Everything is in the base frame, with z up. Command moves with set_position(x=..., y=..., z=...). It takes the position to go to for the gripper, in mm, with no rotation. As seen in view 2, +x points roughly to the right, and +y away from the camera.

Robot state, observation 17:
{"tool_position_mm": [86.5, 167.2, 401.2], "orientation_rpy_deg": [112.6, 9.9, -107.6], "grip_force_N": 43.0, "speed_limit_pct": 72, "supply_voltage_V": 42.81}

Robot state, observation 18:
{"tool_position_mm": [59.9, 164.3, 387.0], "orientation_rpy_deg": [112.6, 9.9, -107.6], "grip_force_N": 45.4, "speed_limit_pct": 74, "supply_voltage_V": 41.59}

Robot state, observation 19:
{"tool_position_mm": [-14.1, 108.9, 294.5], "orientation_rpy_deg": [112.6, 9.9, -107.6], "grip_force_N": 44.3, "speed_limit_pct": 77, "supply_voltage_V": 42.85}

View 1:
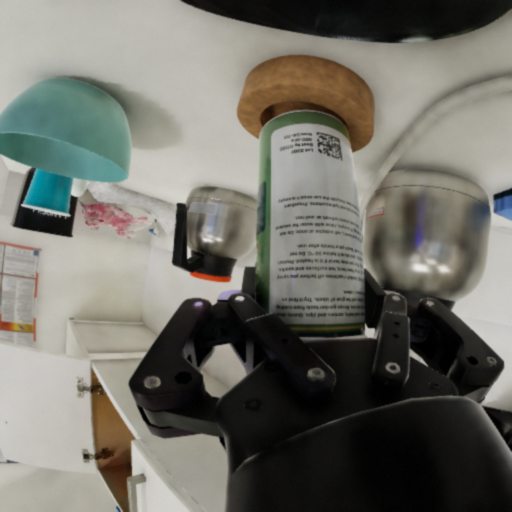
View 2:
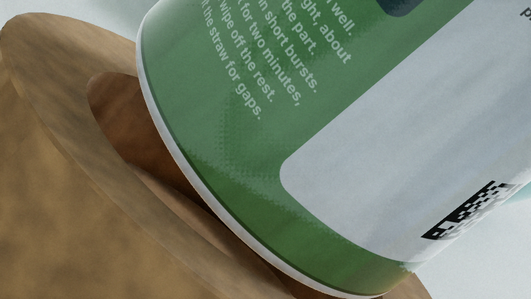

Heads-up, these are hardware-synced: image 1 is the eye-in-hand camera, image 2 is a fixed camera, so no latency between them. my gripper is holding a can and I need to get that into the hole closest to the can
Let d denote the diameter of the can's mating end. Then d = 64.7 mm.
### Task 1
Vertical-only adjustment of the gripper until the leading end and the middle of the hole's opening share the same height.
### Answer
set_position(x=-14.1, y=108.9, z=285.1)
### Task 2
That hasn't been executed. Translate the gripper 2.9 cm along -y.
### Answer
set_position(x=-14.1, y=79.9, z=294.5)
